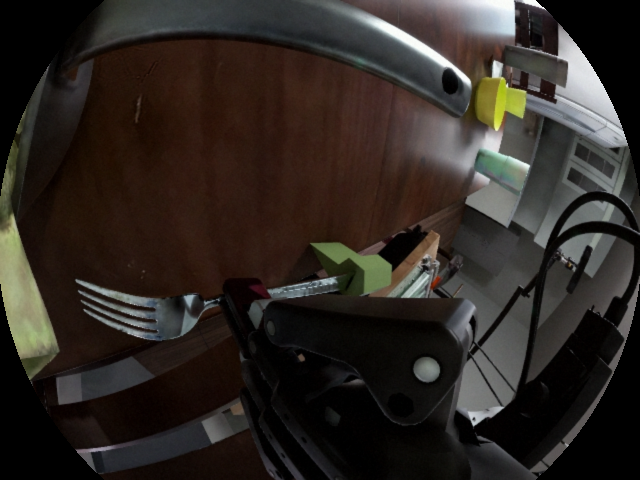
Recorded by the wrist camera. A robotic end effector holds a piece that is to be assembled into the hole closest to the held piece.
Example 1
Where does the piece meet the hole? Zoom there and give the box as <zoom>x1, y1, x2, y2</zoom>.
<zoom>270, 240, 380, 350</zoom>
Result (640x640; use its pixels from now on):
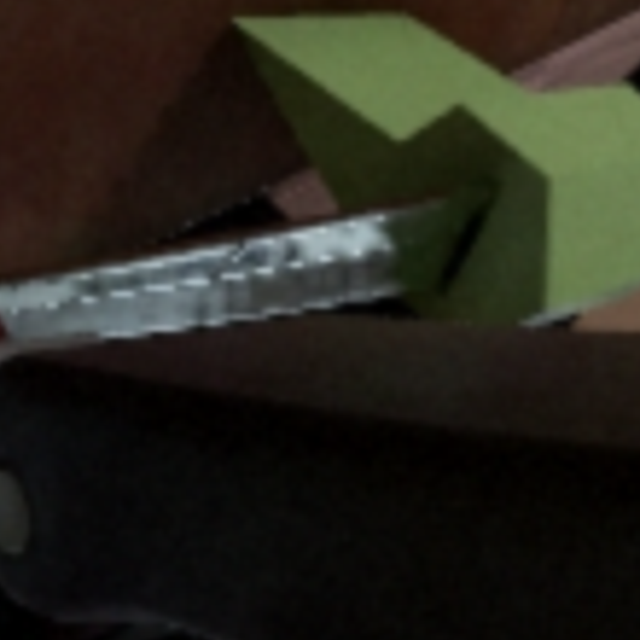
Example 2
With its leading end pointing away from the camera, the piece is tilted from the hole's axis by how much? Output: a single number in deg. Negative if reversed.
5
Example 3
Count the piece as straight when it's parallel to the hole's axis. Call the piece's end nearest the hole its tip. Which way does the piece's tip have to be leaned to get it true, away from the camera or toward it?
Toward
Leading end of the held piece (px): [460, 231]
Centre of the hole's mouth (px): [457, 229]
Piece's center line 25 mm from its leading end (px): [351, 253]
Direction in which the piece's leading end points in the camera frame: [0.67, 0.02, 0.74]
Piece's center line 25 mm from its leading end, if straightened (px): [339, 256]
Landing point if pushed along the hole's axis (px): [465, 230]
